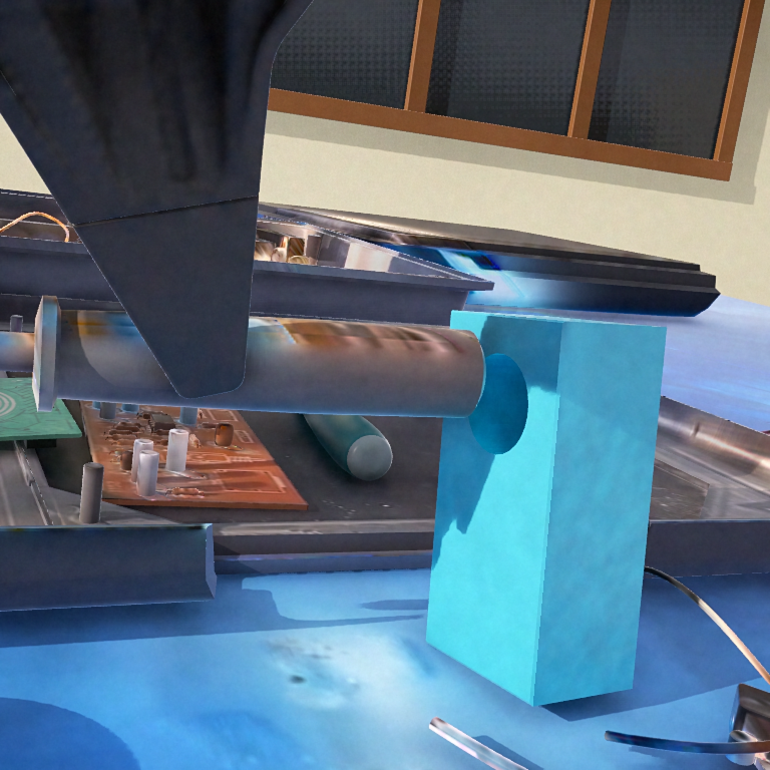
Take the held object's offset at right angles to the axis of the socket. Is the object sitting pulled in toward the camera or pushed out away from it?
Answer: Pushed out away from the camera, 1.7 mm.
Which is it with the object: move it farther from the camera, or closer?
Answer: Move it closer to the camera, 1.7 mm.
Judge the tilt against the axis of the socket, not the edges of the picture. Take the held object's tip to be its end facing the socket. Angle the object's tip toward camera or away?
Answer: away
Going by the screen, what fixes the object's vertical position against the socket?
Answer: Bring it lower
